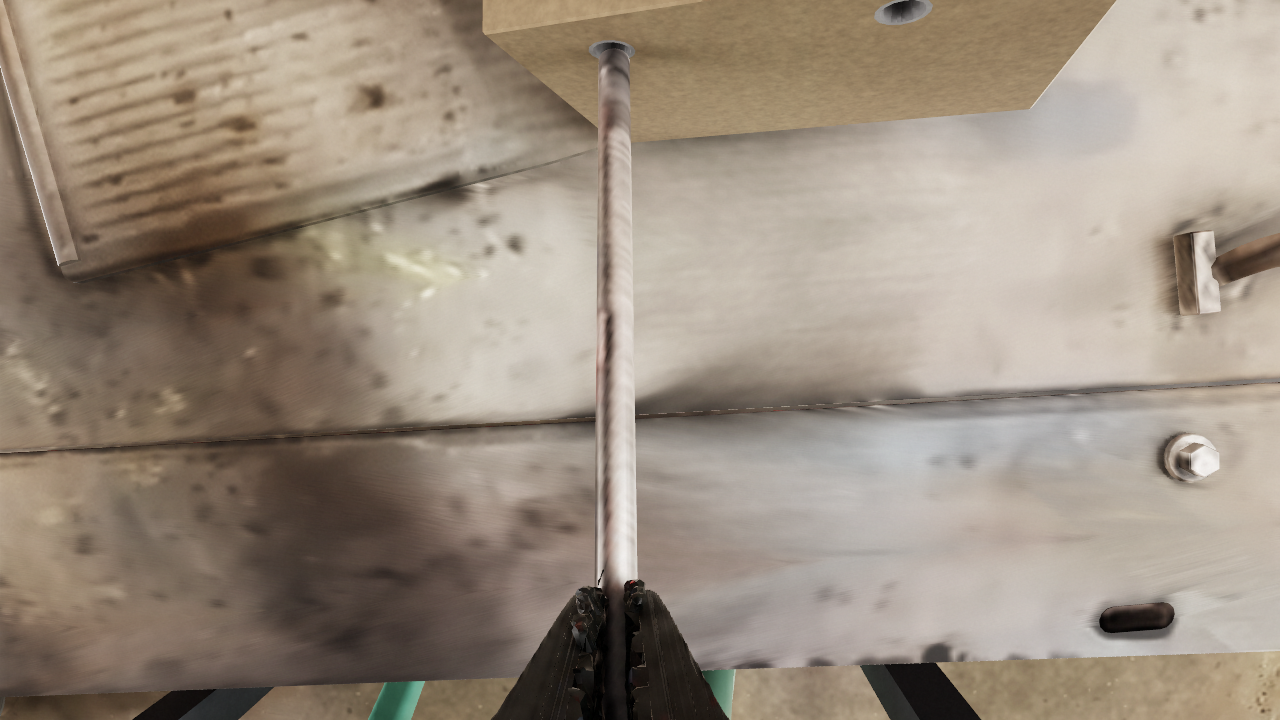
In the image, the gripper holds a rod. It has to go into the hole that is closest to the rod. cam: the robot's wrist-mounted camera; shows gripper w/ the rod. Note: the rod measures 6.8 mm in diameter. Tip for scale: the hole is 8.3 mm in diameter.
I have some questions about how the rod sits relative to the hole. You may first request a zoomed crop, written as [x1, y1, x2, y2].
[550, 10, 720, 180]
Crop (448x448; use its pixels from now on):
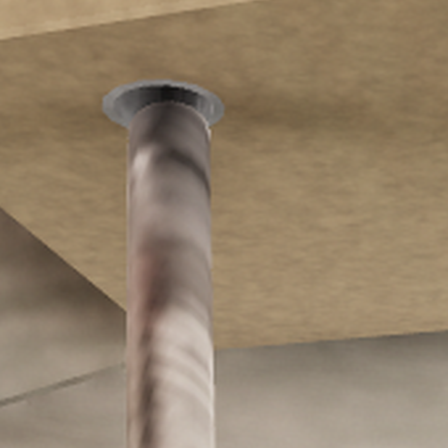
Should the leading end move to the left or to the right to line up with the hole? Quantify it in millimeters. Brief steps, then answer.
Leading end at (168, 134), hole at (163, 108)
Gap along the axis ≈ 2.3 mm
Pushed straight in, it lands at (169, 105)
Its miss has a component of 6.0 px to the right
Scale that way ≈ 12.19 px/mm
Offset = 6.0 / 12.19 = 0.5 mm
Answer: left, 0.5 mm
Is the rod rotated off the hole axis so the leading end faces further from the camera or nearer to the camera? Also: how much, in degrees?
further, 23°
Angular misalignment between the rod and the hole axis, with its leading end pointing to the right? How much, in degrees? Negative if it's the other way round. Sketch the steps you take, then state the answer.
Leading end at (168, 134)
20 mm back along its center line: (169, 331)
If it were straight, that would be at (165, 381)
The difference has a component of 3.3 px to the right
At about 12.48 px/mm, that's 3.3 / 12.48 = 0.3 mm
Its tail end leans asin(0.3 / 20) = 1° that way, so its leading end points to the left
Answer: -1
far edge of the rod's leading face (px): (168, 167)
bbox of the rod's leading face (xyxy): [128, 100, 209, 166]
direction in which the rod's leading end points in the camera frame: [-0.02, -0.93, 0.35]
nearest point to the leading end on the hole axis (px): (162, 136)
